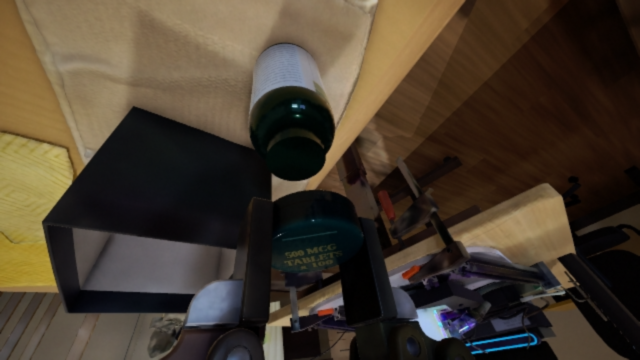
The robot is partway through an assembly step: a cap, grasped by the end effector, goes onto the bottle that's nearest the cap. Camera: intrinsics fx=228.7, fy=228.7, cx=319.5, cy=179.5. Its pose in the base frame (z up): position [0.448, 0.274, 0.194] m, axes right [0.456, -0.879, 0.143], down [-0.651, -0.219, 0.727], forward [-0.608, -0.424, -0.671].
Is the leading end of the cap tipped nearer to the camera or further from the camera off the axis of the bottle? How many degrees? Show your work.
If it were straight, the cap would be seen about 57° from end-on
It's seen about 57° from end-on
Its rear end leans 57 - 57 = 0°
=> 0°
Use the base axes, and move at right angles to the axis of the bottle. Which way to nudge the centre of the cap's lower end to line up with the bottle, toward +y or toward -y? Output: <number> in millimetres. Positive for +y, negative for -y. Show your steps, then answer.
Move to the right ≈ -2.3 mm, along [0.48, -0.88, 0.00]
Move further from the camera ≈ -2.0 mm, along [-0.88, -0.48, 0.00]
y: -2.3 × -0.88 + -2.0 × -0.48 = 3.0 mm
=> 3.0
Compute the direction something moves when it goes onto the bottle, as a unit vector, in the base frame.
[0.00, 0.00, -1.00]
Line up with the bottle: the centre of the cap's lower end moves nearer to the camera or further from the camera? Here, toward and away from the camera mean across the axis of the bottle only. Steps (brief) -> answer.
Leading end at x=308, y=220, bottle at x=296, y=160
Gap along the axis ≈ 35.0 mm
Pushed straight on, it lands at x=301, y=163
Its miss has a component of 2.9 px further from the camera
Scale that way ≈ 1.44 px/mm
Offset = 2.9 / 1.44 = 2.0 mm
=> Nearer
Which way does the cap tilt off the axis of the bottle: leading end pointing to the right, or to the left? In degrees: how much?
0°
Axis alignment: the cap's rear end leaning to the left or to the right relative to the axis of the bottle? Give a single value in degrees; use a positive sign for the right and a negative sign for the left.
0
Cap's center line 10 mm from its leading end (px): x=311, y=242
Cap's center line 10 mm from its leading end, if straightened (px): x=311, y=242
